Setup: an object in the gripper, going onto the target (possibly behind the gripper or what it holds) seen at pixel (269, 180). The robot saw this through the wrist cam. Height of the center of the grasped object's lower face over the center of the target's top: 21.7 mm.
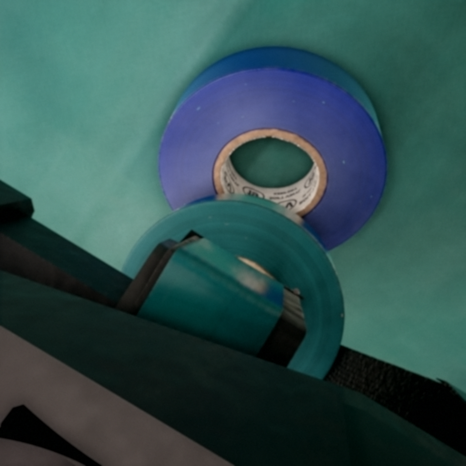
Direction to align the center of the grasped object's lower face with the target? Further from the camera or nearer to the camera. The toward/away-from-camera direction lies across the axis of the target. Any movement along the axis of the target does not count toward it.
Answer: nearer

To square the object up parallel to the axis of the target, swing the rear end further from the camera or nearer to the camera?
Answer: further

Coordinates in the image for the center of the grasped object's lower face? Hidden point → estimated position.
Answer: (234, 295)

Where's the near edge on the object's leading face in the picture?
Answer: (250, 194)

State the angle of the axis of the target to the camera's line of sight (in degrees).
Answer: 33

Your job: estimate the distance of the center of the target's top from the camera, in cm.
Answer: 15.5 cm

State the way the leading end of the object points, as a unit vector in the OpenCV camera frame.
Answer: [0.12, -0.19, 0.97]

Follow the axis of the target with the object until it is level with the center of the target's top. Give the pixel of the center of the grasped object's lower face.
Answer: (240, 253)
